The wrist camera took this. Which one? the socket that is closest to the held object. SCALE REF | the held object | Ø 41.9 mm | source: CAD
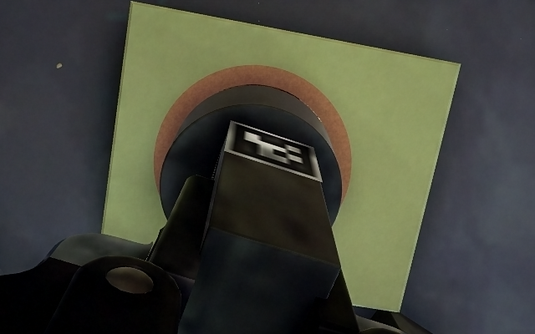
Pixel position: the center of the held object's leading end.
[252, 163]
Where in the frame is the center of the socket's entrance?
[253, 165]
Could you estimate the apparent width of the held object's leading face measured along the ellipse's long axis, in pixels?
160 px
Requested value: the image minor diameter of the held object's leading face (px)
148 px
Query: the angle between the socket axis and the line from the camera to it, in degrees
11 degrees
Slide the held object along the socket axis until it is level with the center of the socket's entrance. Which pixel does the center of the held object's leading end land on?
[252, 158]
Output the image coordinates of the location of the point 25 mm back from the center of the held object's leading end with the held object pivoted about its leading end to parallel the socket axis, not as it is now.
[254, 186]
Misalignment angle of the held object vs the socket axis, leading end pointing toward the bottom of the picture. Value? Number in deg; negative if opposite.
-10
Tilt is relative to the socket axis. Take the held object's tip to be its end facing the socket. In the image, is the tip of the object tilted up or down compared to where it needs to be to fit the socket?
up
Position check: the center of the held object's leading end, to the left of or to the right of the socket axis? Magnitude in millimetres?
left, 0.2 mm
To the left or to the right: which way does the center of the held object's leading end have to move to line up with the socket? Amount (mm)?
right, 0.2 mm
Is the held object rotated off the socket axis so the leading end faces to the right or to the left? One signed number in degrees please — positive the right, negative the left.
2
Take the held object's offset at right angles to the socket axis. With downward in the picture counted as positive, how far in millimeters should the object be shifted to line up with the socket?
+2.0 mm
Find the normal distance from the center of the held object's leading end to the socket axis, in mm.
2.0 mm
